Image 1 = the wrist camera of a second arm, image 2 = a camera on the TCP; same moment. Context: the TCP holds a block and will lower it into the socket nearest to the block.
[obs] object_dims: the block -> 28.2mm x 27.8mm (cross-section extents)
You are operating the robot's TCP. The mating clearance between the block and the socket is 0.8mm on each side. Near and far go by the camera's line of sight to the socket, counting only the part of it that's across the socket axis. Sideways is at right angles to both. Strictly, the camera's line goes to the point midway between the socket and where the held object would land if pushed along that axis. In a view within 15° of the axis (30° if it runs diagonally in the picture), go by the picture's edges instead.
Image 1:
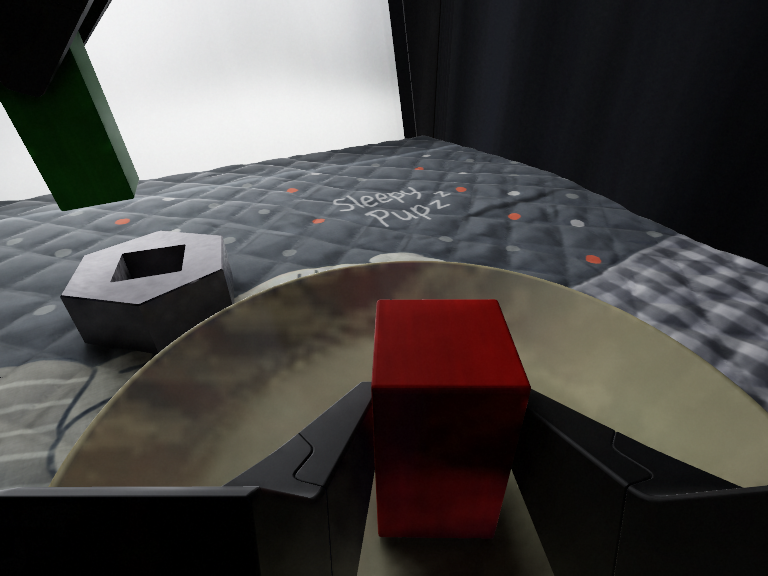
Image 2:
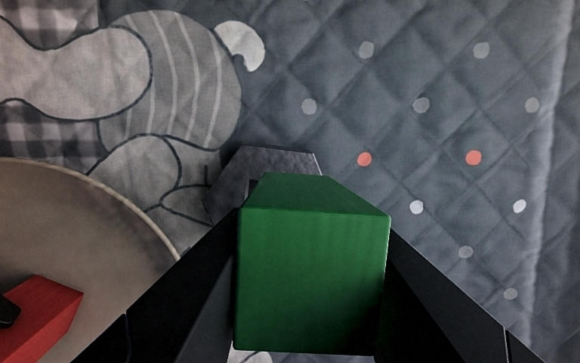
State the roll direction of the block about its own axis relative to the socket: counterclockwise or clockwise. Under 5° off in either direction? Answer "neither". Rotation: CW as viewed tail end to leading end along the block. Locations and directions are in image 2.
neither
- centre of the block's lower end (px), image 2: (295, 206)

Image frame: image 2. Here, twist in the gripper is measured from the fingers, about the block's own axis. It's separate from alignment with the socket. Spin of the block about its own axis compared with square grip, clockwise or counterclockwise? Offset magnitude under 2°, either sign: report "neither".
neither
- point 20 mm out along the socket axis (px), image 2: (269, 219)

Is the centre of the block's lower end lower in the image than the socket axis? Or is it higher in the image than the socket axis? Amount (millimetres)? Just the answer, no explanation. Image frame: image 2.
9.9 mm higher

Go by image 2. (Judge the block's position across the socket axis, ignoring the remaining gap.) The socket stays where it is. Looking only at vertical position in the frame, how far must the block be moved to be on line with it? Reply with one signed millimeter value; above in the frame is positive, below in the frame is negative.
-9.9 mm
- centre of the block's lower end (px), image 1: (103, 194)

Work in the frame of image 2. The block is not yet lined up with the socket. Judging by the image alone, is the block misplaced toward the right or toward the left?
Toward the right

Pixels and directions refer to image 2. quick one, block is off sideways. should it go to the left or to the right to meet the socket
to the left
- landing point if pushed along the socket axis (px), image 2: (291, 190)
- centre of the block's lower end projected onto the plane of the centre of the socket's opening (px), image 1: (128, 256)
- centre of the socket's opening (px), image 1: (150, 261)

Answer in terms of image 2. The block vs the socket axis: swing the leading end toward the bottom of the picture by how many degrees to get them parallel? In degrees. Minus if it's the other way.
-3
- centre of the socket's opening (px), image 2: (270, 208)
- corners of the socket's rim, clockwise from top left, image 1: (122, 253), (185, 244), (181, 271), (109, 282)
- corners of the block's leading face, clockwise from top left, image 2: (264, 171), (329, 175), (324, 239), (261, 236)
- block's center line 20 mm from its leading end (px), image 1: (82, 150)
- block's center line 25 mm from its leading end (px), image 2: (298, 222)

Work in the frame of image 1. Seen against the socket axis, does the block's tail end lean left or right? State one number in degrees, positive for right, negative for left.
-3

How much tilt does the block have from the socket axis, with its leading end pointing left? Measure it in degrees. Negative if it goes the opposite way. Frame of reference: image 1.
-3
